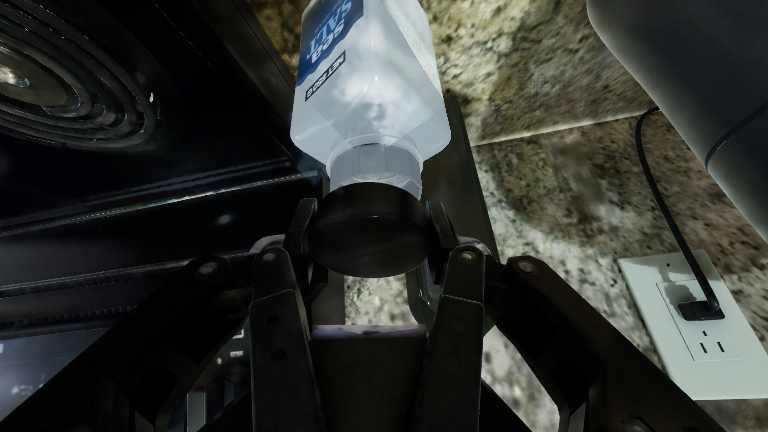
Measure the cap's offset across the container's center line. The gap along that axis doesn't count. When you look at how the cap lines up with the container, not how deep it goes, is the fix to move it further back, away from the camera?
Yes
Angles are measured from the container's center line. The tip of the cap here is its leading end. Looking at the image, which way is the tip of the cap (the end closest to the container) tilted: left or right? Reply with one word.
right
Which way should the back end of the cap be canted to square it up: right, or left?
It should be canted right.
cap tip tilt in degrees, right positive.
3
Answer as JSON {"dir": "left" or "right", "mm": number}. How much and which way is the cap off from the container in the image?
{"dir": "left", "mm": 3}
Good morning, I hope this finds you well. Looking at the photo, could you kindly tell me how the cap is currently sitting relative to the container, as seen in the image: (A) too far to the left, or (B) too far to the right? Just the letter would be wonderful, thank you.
A
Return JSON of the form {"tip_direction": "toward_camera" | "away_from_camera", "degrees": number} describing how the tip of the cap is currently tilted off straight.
{"tip_direction": "away_from_camera", "degrees": 13}
